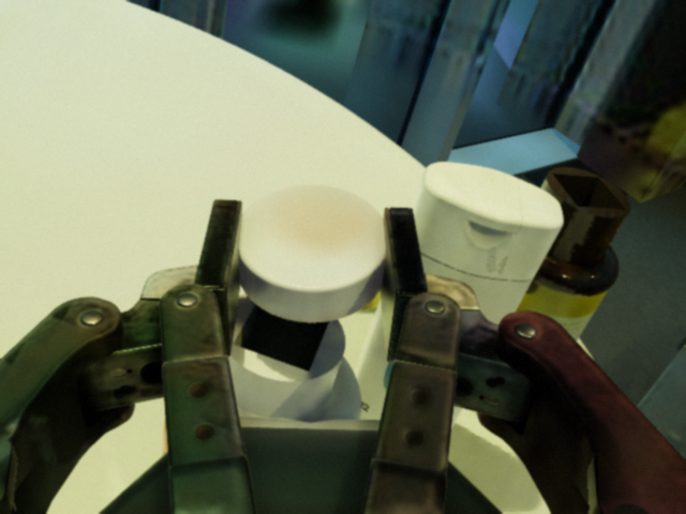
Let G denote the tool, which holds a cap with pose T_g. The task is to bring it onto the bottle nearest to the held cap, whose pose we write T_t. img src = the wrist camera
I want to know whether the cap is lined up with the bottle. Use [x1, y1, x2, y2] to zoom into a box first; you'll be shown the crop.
[150, 170, 410, 430]
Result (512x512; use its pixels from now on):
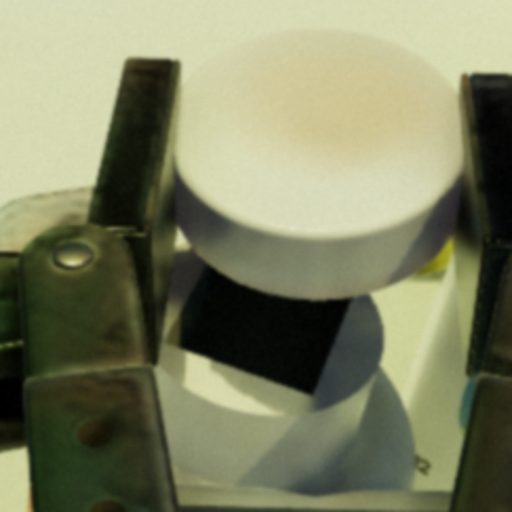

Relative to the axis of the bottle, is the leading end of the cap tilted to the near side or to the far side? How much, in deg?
8 degrees to the far side

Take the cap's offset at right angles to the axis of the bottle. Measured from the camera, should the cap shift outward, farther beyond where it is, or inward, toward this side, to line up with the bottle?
Inward

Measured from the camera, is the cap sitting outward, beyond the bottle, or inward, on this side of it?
Outward

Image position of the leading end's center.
[318, 188]

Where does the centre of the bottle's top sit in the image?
[262, 317]

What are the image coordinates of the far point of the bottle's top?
[284, 237]

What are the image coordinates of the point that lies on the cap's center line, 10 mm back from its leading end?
[319, 135]

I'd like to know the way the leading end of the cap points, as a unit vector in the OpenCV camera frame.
[-0.04, 0.70, 0.71]

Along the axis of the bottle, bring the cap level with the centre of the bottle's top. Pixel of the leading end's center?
[294, 277]
